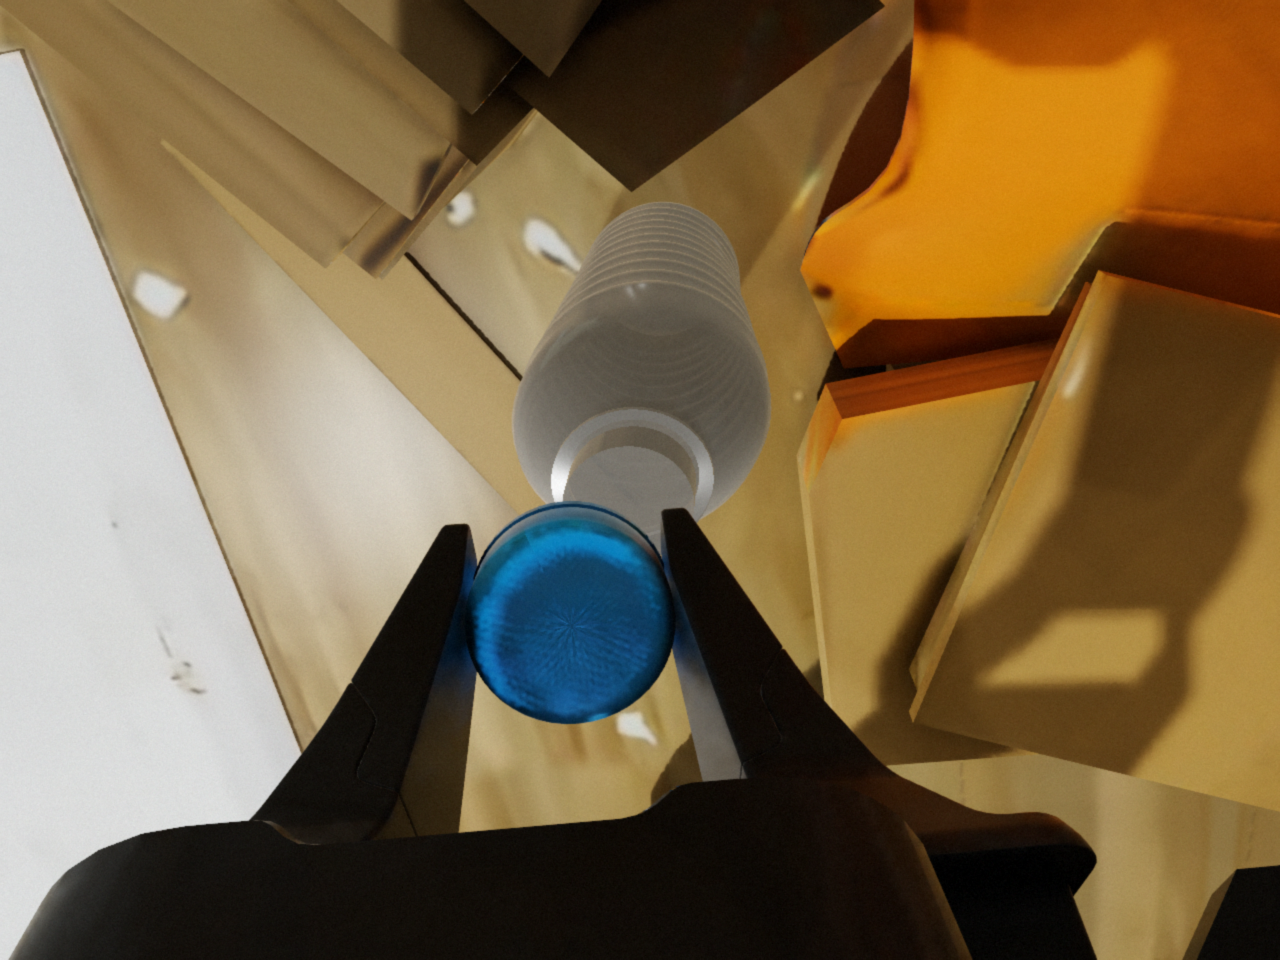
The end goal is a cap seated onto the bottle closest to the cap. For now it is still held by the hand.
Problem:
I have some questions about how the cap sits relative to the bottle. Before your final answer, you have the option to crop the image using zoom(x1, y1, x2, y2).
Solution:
zoom(390, 310, 810, 730)
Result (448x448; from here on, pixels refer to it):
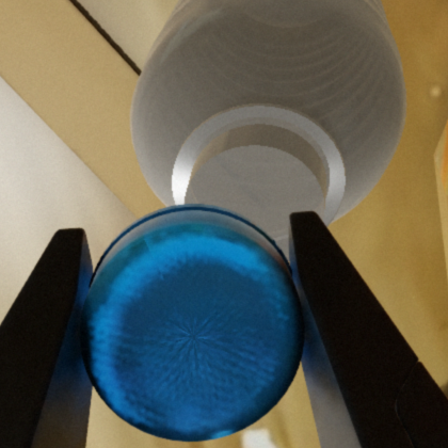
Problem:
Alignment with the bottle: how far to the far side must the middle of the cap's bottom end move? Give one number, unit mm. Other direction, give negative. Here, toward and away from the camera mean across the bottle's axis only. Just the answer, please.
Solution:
2.6
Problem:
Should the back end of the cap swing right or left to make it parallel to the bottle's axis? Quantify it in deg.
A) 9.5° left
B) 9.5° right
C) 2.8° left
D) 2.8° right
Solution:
C
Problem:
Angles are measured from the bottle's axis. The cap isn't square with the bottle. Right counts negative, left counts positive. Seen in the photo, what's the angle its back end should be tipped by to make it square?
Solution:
2.8°
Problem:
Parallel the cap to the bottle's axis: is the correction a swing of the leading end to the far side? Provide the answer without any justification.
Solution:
no
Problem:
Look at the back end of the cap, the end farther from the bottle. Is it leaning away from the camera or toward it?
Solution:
Toward it
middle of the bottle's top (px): (254, 209)
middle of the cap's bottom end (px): (193, 308)
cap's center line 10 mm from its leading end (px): (194, 325)
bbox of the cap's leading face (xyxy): [87, 203, 298, 408]
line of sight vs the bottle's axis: 27.6°
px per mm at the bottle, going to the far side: 4.8
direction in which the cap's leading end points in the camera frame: [-0.07, -0.13, 0.99]
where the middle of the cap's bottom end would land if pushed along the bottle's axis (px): (208, 192)
